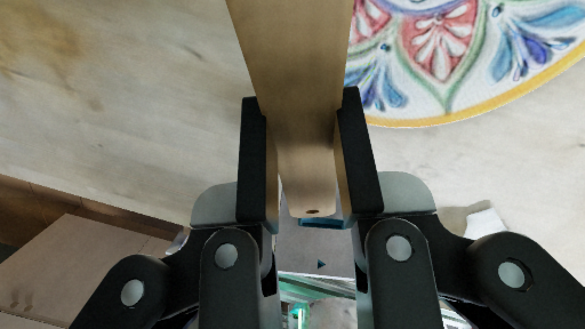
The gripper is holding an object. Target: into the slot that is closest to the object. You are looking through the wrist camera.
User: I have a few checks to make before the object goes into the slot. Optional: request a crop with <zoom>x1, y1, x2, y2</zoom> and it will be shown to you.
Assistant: <zoom>280, 130, 410, 260</zoom>
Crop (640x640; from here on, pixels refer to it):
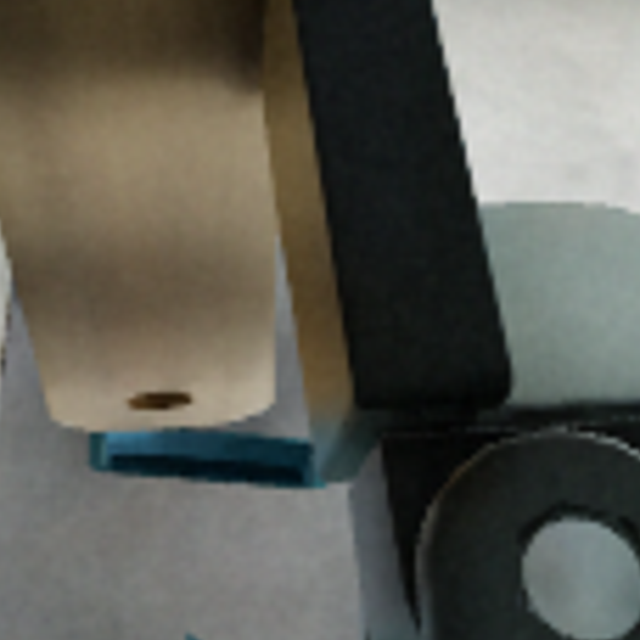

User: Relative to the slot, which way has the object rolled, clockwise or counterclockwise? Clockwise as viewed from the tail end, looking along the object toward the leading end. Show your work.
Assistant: Across its leading end, its midline runs from (79, 415) to (243, 403)
Matched to the slot, that would run from (79, 403) to (244, 415)
So it's rolled about 8° counterclockwise
Final answer: counterclockwise

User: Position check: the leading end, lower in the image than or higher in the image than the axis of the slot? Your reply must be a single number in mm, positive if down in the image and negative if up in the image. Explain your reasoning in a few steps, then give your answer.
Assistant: Leading end at (161, 409), slot at (208, 456)
Gap along the axis ≈ 8.4 mm
Pushed straight in, it lands at (161, 425)
Its miss has a component of 31.5 px up in the image
Scale that way ≈ 6.8 px/mm
Offset = 31.5 / 6.8 = 4.6 mm
Final answer: -4.6

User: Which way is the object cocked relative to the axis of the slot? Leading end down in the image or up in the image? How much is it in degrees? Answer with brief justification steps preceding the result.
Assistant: Leading end at (161, 409)
50 mm back along its center line: (151, 273)
If it were straight, that would be at (161, 276)
The difference has a component of 3.8 px up in the image
At about 8.93 px/mm, that's 3.8 / 8.93 = 0.4 mm
Its tail end leans asin(0.4 / 50) = 0° that way
Final answer: 0°

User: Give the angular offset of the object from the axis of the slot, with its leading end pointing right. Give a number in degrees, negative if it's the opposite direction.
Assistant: 1
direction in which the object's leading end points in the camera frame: [0.09, 0.46, 0.88]
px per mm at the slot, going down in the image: 6.9
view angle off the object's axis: 16°
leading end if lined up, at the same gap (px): (210, 441)
